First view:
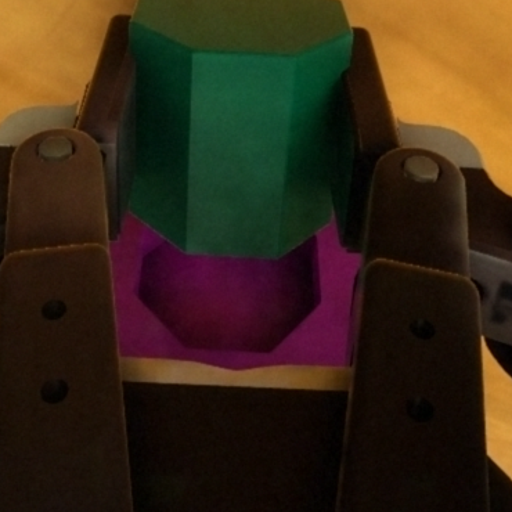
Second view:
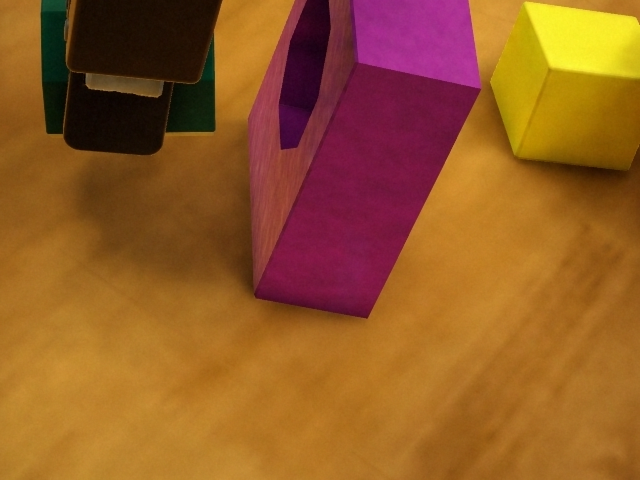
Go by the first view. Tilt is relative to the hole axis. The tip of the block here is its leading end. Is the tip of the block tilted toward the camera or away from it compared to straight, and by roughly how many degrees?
Toward the camera, 16°
